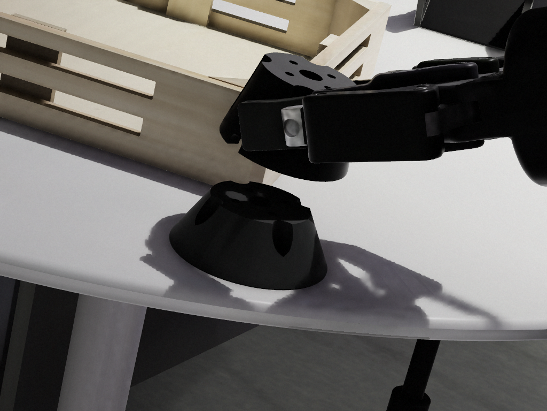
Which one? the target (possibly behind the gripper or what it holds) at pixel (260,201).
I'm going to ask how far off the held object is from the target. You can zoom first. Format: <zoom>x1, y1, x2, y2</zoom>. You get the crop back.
<zoom>190, 60, 430, 300</zoom>
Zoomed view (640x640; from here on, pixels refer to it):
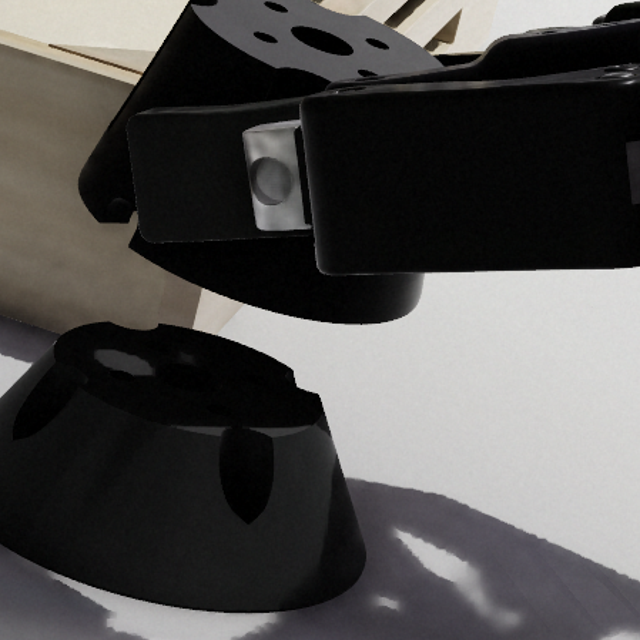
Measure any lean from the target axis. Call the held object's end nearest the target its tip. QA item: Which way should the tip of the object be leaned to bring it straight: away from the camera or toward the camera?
The tip should be leaned 1.7° toward the camera.
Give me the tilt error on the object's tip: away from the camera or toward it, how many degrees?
Away from the camera, 1.7°
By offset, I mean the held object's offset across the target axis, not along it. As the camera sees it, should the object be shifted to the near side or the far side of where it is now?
the near side
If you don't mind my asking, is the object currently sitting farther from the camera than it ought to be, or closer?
farther
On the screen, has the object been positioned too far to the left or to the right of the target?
It has been positioned too far to the right.
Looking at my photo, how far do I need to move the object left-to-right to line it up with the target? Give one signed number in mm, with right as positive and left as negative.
-4 mm
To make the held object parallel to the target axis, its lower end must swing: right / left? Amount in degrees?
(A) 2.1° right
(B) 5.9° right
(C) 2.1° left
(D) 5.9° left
B
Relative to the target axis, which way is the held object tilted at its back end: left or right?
Right
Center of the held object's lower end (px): (250, 235)
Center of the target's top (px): (188, 377)
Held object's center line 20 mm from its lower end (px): (288, 132)
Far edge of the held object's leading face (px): (264, 177)
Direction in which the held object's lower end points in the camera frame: [-0.32, 0.86, 0.39]
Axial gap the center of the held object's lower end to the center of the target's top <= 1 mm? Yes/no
No
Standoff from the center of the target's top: 21 mm
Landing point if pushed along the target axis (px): (223, 345)
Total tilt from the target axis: 6.1°
